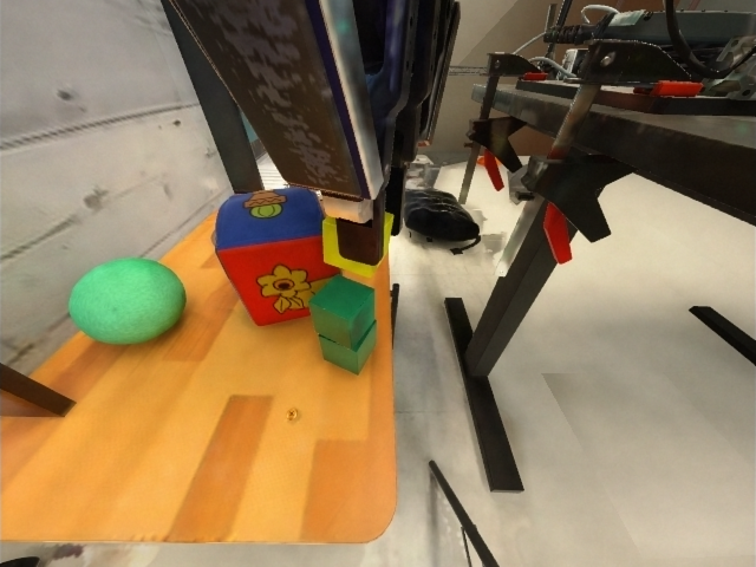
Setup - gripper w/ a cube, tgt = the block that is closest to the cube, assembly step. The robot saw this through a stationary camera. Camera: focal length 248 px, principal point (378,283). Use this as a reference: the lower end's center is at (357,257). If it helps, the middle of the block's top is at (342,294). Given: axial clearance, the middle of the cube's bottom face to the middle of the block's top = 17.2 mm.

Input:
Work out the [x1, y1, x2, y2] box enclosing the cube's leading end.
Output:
[323, 238, 387, 279]
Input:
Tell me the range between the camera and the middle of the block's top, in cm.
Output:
15.1 cm
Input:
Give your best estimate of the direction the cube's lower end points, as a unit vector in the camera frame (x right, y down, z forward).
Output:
[-0.13, 0.72, 0.68]
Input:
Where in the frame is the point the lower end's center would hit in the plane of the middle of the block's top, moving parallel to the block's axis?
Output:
(358,278)
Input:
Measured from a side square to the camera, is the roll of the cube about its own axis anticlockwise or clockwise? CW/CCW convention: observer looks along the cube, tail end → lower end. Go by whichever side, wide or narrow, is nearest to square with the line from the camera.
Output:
clockwise
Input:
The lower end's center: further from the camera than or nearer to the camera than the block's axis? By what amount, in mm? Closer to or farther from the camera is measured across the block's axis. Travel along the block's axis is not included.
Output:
further, 13.1 mm
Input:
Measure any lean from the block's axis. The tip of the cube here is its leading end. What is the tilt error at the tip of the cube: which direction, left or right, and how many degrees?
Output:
Left, 6°
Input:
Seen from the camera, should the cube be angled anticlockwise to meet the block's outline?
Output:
No
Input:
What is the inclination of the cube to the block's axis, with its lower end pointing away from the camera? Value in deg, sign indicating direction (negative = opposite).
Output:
+3
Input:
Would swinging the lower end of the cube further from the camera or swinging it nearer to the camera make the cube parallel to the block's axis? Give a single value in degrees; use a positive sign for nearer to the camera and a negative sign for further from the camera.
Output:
+3
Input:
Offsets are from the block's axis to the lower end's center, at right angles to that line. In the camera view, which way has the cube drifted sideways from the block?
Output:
To the right
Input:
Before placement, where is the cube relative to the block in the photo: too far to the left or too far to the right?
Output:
It's too far to the right.
